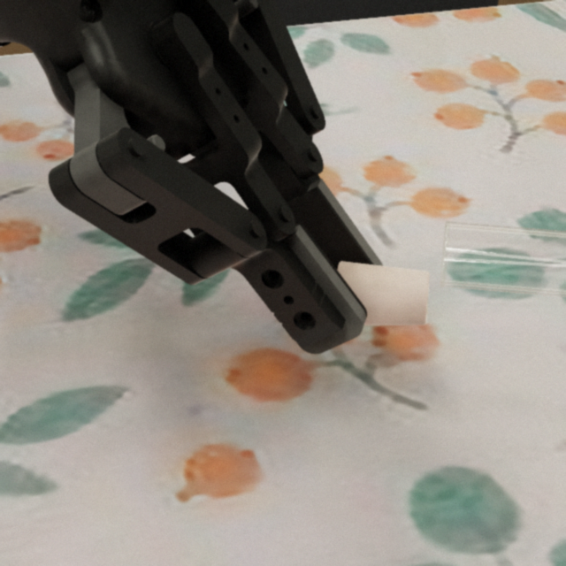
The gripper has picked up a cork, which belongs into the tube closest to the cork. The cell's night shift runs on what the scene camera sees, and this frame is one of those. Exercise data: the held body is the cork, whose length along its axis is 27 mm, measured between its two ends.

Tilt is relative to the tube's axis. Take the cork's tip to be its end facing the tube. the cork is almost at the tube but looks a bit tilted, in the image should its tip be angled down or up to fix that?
its tip should be angled down.
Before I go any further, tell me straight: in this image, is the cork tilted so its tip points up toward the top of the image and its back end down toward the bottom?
Yes
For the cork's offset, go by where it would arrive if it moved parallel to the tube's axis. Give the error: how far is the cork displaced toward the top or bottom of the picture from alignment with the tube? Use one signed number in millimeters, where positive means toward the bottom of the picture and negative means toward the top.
+13.5 mm
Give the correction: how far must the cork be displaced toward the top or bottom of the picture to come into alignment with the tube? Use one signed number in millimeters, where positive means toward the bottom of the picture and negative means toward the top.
-13.5 mm
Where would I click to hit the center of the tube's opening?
[442, 253]
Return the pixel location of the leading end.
[428, 298]
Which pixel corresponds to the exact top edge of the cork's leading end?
[429, 271]
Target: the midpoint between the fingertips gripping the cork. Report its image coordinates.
[335, 296]
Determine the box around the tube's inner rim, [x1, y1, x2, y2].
[440, 225, 445, 282]
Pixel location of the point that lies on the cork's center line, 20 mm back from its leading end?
[360, 294]
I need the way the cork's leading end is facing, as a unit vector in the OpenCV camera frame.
[0.99, 0.05, -0.11]
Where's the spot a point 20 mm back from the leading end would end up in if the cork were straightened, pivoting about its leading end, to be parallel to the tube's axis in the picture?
[360, 292]
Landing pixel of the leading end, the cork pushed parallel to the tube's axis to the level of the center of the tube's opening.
[439, 299]
